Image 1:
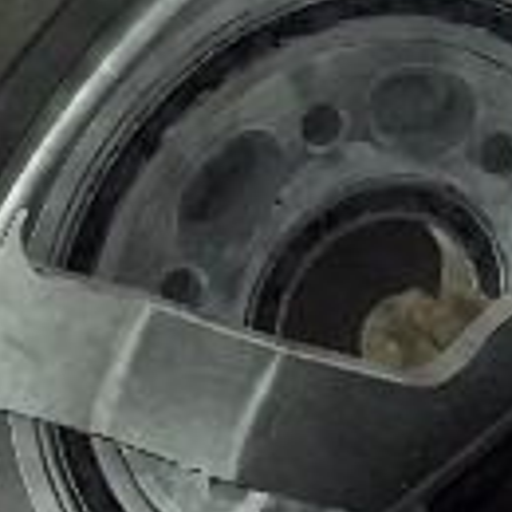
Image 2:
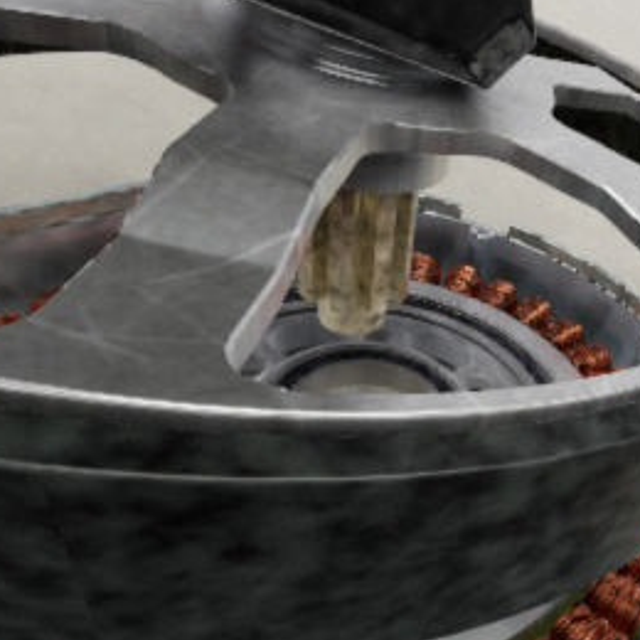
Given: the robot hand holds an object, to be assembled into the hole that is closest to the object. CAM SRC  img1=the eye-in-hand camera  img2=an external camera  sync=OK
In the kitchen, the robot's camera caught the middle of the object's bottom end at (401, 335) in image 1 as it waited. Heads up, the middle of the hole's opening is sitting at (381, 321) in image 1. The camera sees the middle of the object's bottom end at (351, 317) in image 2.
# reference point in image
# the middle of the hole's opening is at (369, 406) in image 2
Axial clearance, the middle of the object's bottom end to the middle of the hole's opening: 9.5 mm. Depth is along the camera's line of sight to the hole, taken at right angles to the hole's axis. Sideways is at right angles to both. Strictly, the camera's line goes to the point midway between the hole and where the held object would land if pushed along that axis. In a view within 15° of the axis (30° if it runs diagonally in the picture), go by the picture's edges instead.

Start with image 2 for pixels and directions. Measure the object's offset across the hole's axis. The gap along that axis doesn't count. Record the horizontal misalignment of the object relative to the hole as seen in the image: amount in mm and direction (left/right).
2.5 mm left
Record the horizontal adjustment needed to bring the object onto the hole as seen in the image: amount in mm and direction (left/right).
2.5 mm right
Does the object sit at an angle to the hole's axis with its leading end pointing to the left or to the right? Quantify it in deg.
1° right
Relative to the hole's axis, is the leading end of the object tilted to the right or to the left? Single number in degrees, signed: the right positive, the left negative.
+1
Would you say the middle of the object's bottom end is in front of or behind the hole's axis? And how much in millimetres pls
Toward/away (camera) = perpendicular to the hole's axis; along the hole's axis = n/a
3.9 mm behind
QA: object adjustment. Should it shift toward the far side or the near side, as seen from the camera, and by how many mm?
Near side, 3.9 mm
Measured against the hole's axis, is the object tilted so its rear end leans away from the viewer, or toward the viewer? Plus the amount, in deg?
1° away
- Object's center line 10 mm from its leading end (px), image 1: (476, 390)
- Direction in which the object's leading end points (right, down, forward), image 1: [-0.47, -0.20, 0.86]
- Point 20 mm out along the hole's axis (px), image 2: (384, 261)
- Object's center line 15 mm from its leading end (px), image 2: (358, 191)
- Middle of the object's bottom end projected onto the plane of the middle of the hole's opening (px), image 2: (346, 381)
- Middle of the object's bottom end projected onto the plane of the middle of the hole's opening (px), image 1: (337, 287)
